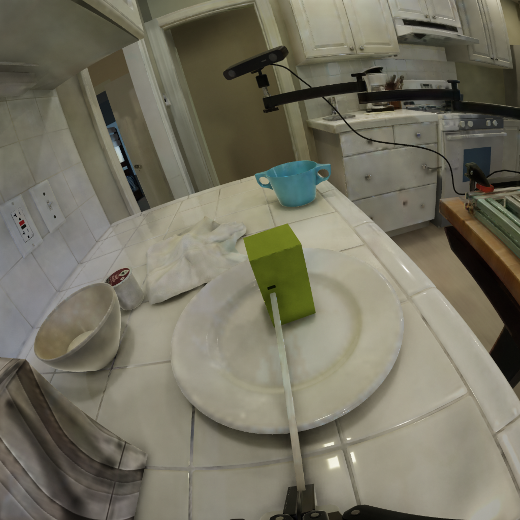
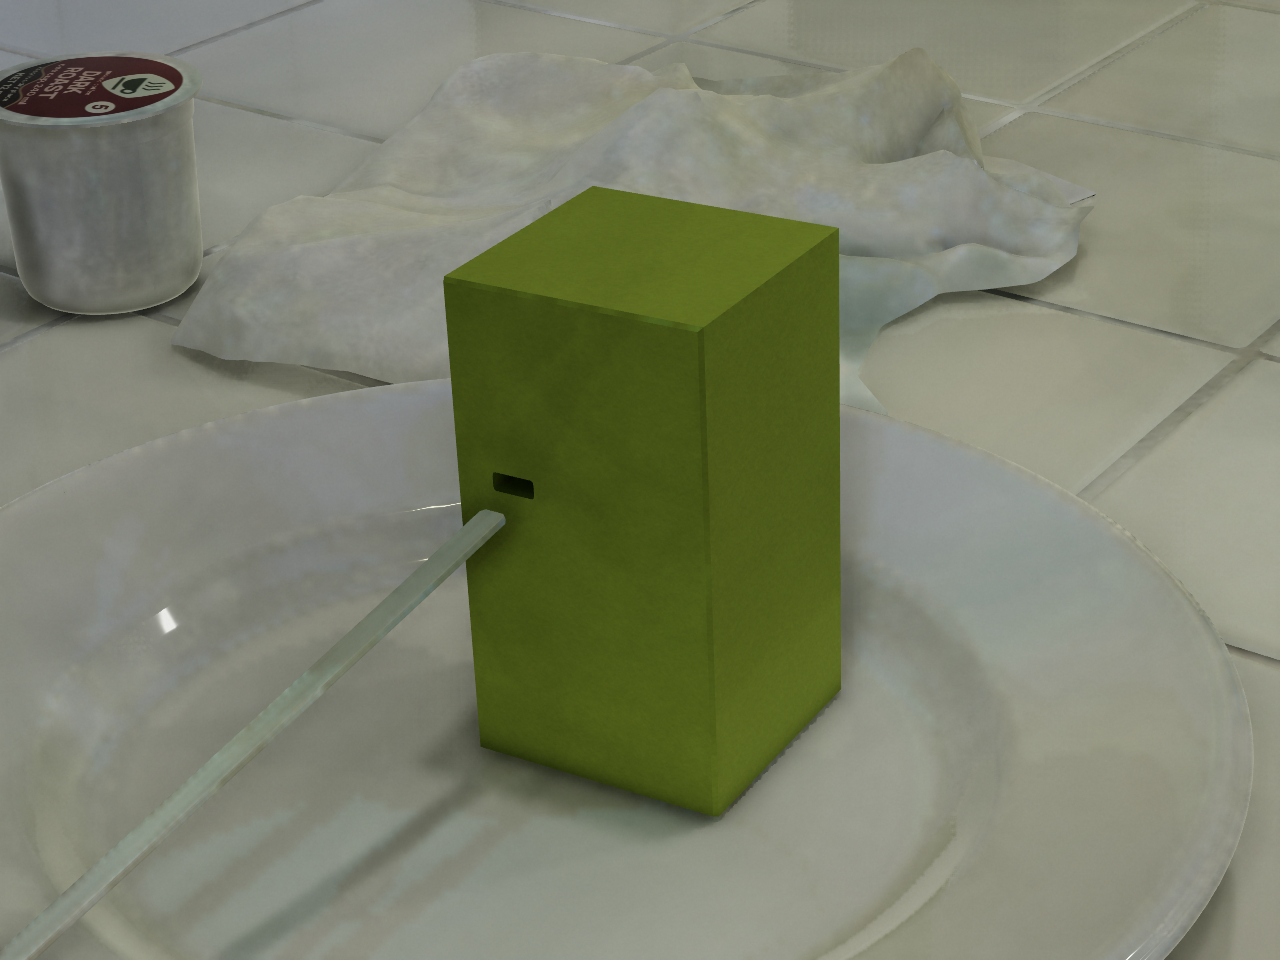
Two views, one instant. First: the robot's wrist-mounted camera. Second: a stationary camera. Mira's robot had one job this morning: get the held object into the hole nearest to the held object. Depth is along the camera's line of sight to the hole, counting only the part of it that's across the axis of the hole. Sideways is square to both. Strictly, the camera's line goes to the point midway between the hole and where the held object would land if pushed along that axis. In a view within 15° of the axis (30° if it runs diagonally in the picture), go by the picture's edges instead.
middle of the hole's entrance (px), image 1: (271, 287)
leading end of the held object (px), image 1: (272, 293)
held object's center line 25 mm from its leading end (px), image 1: (276, 320)
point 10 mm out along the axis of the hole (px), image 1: (274, 295)
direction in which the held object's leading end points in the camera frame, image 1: [-0.09, -0.73, 0.68]
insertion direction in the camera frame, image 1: [-0.17, -0.51, 0.84]
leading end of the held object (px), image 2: (495, 514)
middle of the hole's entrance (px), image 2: (513, 485)
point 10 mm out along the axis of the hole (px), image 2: (473, 515)
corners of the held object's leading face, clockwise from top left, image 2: (481, 508), (506, 514), (508, 521), (484, 515)
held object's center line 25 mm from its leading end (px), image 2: (378, 621)
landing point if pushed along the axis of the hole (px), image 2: (510, 503)
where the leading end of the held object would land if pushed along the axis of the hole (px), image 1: (271, 290)
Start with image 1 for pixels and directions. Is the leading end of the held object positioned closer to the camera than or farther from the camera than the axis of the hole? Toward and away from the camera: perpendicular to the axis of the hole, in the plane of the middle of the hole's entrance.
farther
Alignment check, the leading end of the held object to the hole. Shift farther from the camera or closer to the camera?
closer
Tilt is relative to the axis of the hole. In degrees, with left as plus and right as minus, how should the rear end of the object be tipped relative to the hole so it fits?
-9°
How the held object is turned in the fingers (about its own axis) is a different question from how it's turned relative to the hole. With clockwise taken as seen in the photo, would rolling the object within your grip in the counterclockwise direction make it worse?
Yes
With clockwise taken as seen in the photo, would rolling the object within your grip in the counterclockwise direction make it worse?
Yes
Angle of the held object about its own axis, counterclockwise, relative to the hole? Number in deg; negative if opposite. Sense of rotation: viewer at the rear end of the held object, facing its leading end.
6
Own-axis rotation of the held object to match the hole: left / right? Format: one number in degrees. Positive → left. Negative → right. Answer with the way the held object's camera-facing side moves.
-6
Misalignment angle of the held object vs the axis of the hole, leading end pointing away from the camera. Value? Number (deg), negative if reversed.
-14
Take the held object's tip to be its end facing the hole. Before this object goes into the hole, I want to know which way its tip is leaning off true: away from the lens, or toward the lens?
Toward the lens
